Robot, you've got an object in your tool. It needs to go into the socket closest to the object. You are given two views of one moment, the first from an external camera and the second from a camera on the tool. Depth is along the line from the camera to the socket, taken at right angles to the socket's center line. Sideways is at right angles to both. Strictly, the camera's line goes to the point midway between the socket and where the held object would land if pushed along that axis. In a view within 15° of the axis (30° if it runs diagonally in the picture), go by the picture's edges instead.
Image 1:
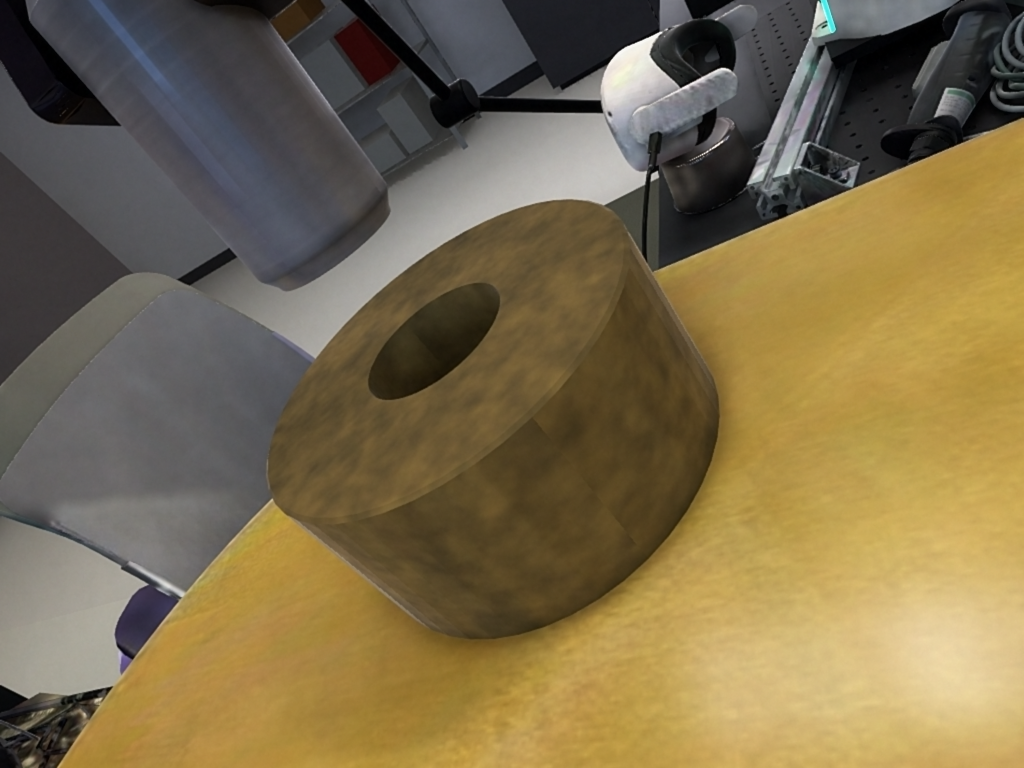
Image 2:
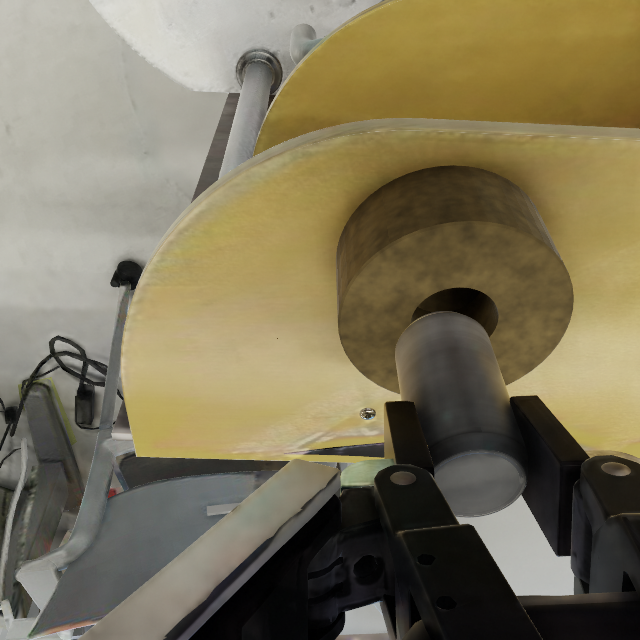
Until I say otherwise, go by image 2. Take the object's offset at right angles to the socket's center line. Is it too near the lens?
Yes

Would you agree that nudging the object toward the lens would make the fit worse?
Yes

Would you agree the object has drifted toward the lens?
Yes

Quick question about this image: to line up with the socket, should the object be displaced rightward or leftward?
It should be displaced rightward.

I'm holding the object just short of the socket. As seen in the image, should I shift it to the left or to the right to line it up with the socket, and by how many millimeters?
To the right, 5.7 mm

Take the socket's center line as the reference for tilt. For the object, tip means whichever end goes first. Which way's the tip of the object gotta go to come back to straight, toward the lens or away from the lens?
Toward

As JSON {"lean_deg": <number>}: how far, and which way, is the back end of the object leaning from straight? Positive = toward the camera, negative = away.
{"lean_deg": 5}
